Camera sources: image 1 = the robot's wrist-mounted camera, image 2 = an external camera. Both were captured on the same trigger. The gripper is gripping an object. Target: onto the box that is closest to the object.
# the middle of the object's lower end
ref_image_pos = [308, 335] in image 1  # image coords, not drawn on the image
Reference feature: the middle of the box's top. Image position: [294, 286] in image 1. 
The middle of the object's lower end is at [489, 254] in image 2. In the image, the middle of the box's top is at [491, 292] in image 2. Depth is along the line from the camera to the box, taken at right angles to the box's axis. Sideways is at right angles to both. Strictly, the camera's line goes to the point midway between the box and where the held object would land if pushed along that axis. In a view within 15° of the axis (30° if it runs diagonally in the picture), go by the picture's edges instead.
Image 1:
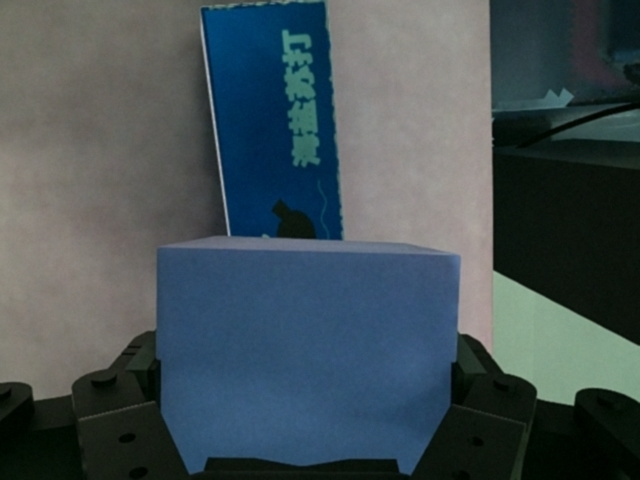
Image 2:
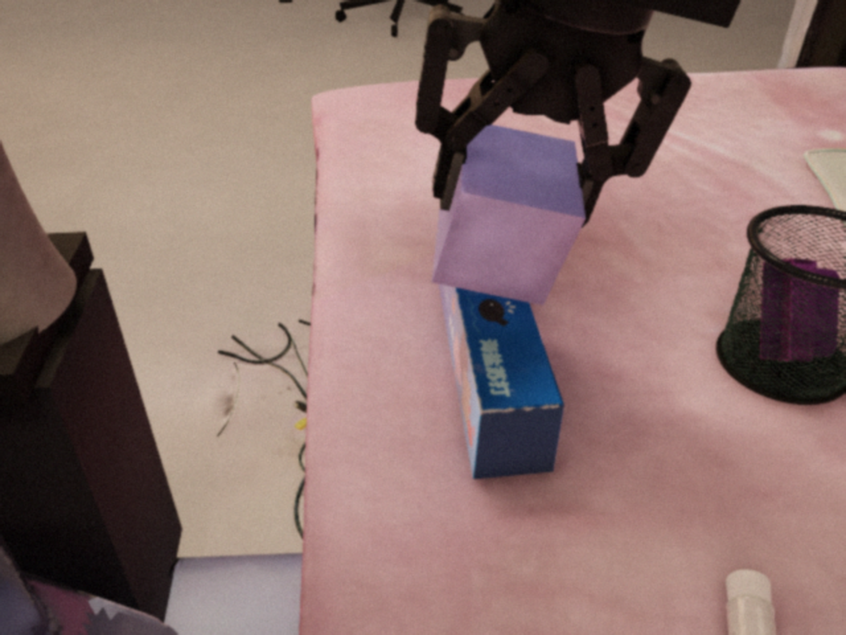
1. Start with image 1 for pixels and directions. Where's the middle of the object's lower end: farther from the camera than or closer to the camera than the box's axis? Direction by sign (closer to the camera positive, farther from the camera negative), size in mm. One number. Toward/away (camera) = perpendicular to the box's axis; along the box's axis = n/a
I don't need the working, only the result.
-12

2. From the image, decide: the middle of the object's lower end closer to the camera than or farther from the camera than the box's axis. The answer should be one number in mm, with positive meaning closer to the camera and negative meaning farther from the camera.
-12

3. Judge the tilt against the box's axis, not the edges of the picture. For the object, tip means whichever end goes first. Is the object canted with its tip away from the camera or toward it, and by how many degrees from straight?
Tip away from the camera, 15°

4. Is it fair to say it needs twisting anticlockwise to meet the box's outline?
Yes

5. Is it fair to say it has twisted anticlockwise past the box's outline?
No

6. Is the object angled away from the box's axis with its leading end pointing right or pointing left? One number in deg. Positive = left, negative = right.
-6

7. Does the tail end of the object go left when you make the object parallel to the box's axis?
No

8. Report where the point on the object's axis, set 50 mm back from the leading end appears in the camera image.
[305, 376]

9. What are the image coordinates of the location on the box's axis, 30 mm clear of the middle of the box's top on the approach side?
[309, 313]

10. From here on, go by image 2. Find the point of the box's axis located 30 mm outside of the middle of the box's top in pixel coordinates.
[493, 251]

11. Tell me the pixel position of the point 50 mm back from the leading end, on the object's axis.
[512, 193]

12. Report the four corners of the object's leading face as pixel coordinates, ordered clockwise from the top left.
[439, 207], [540, 229], [543, 306], [431, 283]

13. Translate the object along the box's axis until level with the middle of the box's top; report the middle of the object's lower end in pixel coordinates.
[487, 280]

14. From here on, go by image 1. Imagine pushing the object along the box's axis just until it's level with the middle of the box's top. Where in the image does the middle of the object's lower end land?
[298, 315]

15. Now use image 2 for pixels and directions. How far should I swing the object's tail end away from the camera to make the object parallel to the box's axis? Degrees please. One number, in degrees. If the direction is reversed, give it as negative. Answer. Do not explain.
+10

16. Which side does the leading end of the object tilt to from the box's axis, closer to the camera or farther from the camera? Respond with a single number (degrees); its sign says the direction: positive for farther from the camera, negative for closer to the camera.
+10

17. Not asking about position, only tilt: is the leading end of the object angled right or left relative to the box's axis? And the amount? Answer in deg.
Left, 13°

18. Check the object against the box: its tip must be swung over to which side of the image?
Right
